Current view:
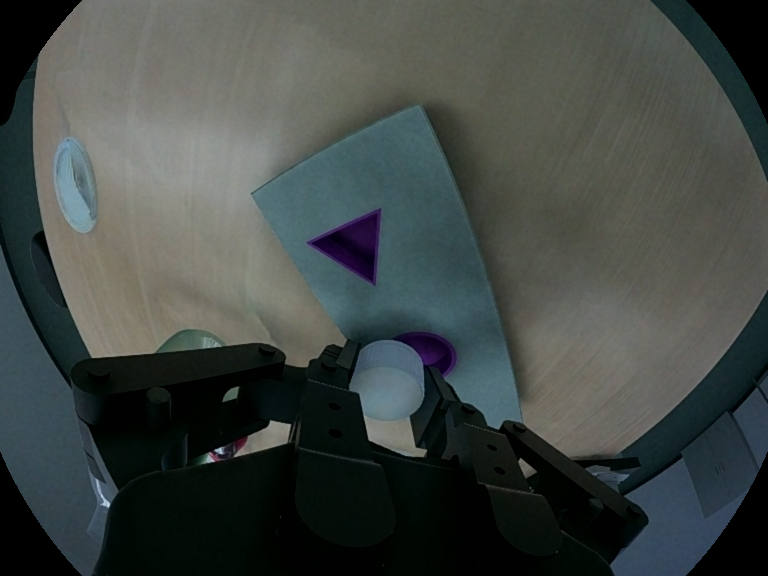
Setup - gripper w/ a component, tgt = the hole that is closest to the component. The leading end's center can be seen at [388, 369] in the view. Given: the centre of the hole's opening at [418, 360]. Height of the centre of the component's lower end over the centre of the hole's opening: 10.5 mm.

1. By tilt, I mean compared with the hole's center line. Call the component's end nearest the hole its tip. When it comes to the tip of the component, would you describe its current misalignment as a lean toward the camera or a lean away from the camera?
Away

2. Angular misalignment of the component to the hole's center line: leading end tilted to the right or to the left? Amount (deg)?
0.6° left

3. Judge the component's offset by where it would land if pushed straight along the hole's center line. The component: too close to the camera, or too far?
Too close

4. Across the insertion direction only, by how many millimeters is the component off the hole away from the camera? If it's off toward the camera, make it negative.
-4 mm

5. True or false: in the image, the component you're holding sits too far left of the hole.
True
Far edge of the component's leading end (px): [387, 396]
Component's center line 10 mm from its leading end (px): [386, 383]
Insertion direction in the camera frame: [0.09, -0.54, 0.84]
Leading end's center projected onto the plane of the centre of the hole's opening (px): [390, 352]
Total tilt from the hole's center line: 14.0°
